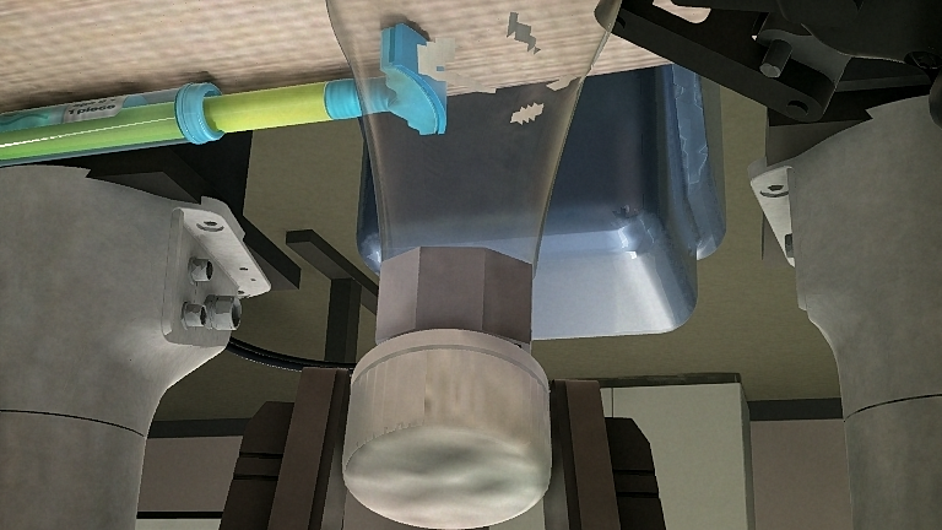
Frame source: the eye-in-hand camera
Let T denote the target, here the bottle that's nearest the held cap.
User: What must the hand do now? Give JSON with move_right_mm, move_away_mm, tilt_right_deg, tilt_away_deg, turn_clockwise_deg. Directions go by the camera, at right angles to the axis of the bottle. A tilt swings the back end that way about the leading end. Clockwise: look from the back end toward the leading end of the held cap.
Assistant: {"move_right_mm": 0.6, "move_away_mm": 0.0, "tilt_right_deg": 0, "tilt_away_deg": 21, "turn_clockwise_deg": 0}
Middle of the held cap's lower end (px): (449, 389)
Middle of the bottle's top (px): (455, 352)
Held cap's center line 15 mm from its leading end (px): (446, 472)
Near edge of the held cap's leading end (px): (452, 328)
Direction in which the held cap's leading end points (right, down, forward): [0.02, -0.75, 0.66]
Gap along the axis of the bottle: 6 mm
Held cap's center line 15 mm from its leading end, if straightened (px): (445, 484)
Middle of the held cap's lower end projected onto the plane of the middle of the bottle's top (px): (451, 351)
